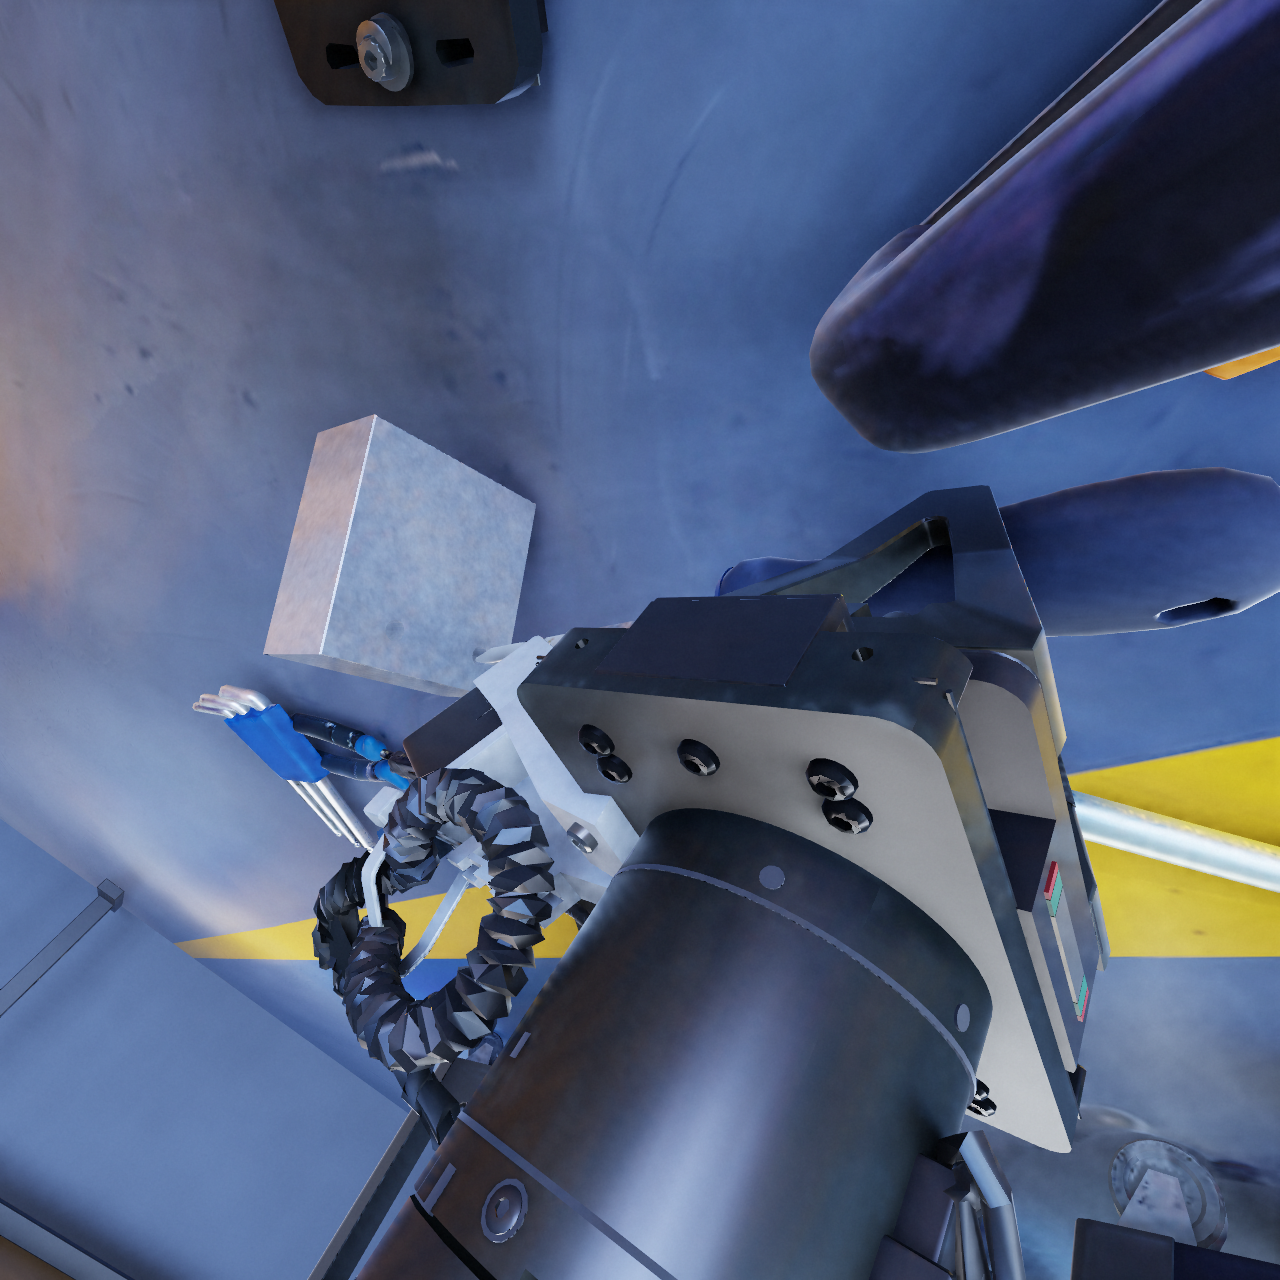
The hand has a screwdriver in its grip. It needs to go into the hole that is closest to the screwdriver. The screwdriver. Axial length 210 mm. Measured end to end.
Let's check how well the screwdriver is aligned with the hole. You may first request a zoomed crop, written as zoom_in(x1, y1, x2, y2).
zoom_in(410, 620, 520, 730)
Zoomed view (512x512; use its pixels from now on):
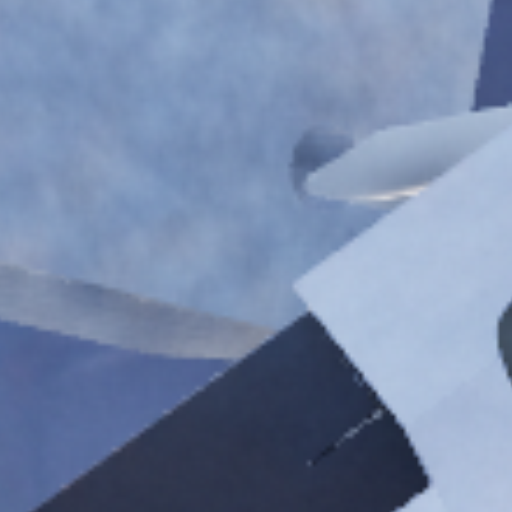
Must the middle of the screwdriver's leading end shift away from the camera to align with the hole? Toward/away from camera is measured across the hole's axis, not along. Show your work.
Leading end at [311, 184], hole at [325, 167]
Gap along the axis ≈ 7.7 mm
Pushed straight in, it lands at [241, 184]
Its miss has a component of 83.7 px toward the camera
Scale that way ≈ 10.53 px/mm
Offset = 83.7 / 10.53 = 7.9 mm
Final answer: yes
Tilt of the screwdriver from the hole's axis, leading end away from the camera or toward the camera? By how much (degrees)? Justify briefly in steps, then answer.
Leading end at [311, 184]
10 mm back along its center line: [412, 169]
If it were straight, that would be at [406, 185]
The difference has a component of 6.0 px away from the camera
At about 10.7 px/mm, that's 6.0 / 10.7 = 0.6 mm
Its tail end leans asin(0.6 / 10) = 3° that way, so its leading end points toward the camera
Final answer: toward, 3°
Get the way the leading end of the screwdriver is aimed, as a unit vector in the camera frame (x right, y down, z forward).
[-0.83, 0.12, 0.55]
